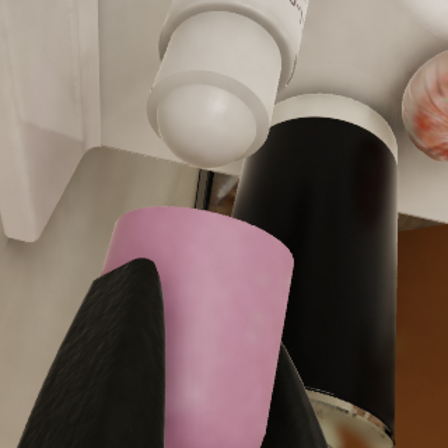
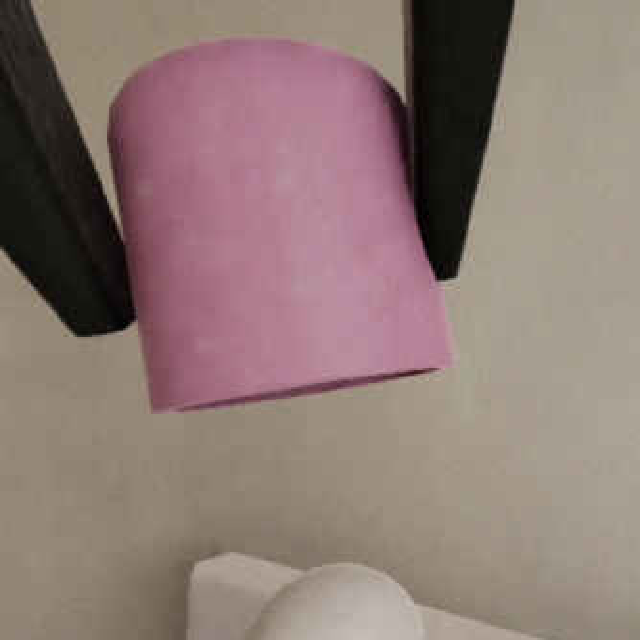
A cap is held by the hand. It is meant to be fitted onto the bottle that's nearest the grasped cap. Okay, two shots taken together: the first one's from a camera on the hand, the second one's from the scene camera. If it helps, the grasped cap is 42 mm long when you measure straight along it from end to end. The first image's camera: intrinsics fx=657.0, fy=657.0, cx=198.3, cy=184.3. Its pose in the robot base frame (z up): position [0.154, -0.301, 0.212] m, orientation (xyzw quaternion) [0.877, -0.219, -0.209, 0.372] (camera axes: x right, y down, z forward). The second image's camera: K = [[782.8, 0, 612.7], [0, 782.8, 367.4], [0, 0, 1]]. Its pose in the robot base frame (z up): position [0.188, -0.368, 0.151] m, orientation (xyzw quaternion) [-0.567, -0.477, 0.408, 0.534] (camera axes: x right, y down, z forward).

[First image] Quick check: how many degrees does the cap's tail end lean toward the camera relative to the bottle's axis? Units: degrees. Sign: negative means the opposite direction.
-14

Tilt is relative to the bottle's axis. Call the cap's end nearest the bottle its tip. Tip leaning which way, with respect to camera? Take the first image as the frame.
Toward the camera.

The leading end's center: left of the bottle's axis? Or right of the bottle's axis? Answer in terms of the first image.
right

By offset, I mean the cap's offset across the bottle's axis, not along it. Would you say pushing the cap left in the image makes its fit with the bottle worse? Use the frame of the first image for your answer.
No

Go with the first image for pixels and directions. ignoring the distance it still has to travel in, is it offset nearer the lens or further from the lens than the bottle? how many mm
nearer the lens, 3 mm

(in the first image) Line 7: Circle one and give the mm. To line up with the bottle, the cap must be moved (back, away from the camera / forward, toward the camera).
Back, away from the camera, 3 mm
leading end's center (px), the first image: [203, 246]
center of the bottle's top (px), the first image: [197, 153]
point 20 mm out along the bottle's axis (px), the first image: [178, 220]
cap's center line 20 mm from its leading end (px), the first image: [181, 343]
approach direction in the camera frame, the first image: [0.20, -0.74, 0.64]
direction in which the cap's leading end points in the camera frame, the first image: [0.21, -0.88, 0.43]
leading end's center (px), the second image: [314, 389]
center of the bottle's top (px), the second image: [337, 570]
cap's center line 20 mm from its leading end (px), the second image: [288, 237]
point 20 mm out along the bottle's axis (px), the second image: [339, 431]
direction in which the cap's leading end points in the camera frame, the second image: [0.17, 0.99, 0.00]
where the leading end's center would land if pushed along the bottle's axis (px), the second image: [312, 588]
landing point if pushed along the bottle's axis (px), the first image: [226, 152]
